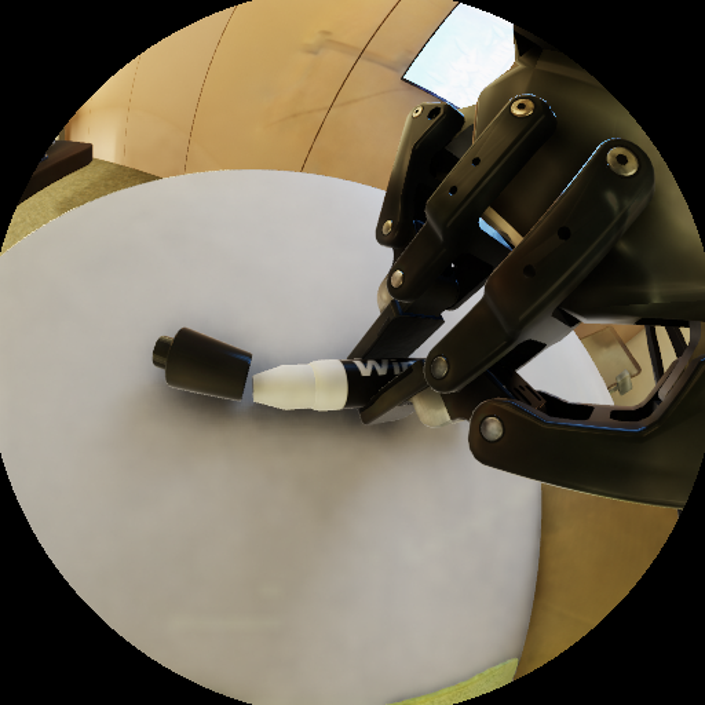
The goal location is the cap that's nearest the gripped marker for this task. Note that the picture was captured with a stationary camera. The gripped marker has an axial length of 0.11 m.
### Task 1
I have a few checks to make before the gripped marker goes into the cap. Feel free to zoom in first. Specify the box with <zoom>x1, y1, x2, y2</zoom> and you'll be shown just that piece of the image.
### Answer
<zoom>190, 310, 350, 470</zoom>
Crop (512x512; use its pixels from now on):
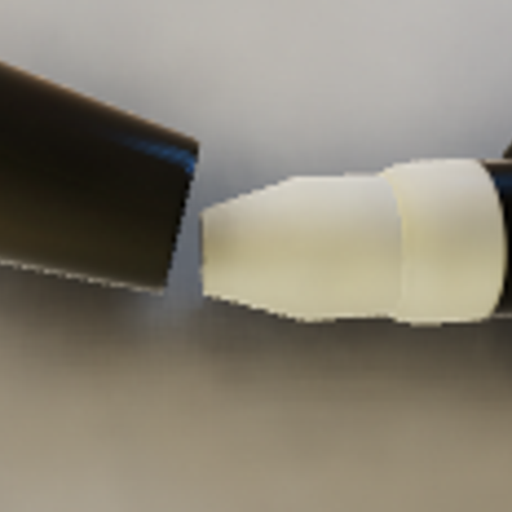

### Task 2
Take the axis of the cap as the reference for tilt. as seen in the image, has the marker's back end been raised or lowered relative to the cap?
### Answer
it's been raised.

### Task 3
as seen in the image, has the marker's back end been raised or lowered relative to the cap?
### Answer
it's been raised.
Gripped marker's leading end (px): [202, 252]
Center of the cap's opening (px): [178, 216]
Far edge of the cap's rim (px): [179, 217]
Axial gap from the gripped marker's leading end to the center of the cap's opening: 3 mm
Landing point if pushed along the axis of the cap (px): [171, 244]
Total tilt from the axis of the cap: 17 degrees
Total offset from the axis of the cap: 3 mm
